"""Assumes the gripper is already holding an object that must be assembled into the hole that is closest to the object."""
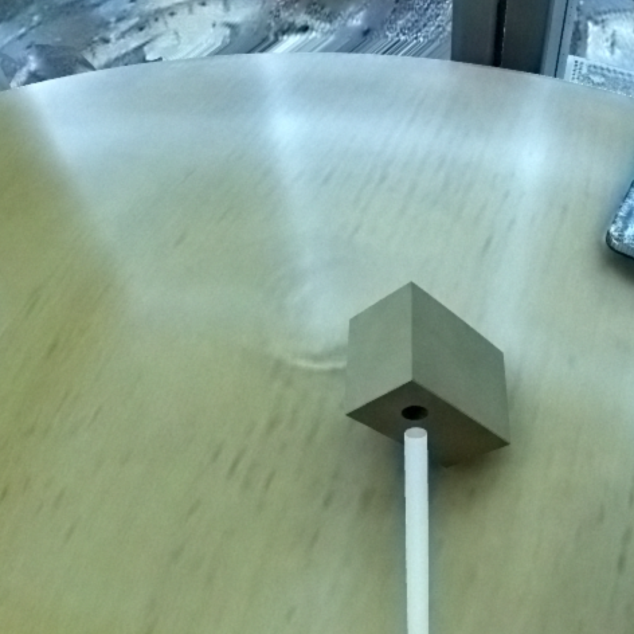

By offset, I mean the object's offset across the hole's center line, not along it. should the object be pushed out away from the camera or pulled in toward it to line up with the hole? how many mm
pulled in toward the camera, 3 mm
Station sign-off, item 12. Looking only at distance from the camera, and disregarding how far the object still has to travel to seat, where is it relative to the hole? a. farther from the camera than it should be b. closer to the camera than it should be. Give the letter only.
a
